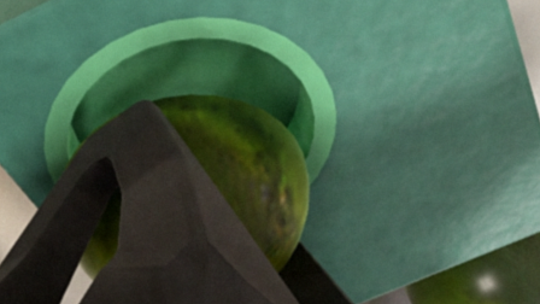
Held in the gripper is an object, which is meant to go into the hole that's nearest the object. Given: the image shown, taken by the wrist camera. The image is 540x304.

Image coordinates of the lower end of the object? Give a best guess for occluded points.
(184, 193)
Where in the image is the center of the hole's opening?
(192, 142)
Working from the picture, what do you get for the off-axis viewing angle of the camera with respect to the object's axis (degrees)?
41 degrees
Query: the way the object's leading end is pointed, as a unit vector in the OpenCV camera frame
[-0.13, -0.59, 0.79]
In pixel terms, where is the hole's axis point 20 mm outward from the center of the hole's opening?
(204, 213)
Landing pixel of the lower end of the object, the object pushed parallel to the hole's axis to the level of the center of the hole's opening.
(180, 168)
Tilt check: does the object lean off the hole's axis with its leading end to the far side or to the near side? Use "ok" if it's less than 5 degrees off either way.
ok
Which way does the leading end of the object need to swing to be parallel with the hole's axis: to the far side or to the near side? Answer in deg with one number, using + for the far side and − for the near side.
-1
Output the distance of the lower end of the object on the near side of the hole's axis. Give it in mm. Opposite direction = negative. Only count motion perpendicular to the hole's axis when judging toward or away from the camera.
-5.9
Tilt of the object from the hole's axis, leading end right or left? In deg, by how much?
0 degrees
